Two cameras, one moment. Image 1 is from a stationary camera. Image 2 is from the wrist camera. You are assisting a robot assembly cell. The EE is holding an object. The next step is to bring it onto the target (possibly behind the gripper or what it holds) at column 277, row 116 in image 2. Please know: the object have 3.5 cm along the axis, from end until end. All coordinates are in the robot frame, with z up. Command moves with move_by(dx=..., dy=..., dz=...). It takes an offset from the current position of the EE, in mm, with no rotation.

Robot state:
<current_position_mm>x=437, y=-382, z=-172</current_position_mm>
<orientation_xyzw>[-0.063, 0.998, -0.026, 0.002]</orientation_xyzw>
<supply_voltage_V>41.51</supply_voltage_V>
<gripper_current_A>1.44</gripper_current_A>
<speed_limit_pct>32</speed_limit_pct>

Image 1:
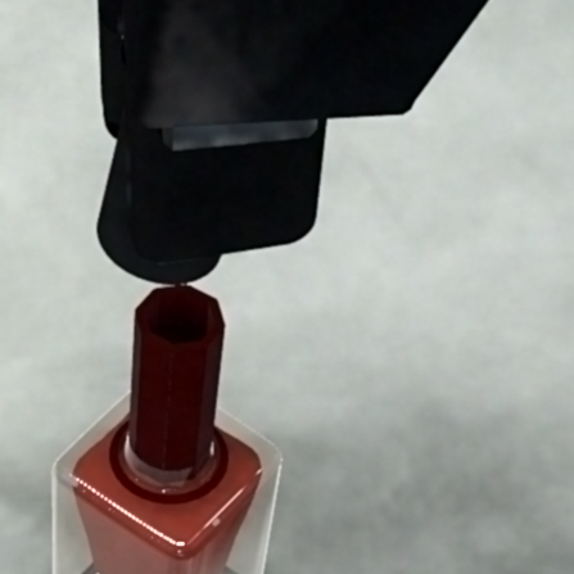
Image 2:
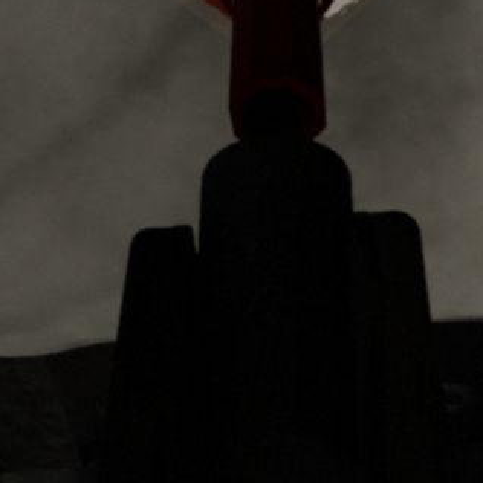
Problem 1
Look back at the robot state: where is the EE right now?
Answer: x=437, y=-382, z=-172
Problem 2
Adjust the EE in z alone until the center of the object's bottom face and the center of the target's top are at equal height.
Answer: move_by(dx=0, dy=0, dz=-16)
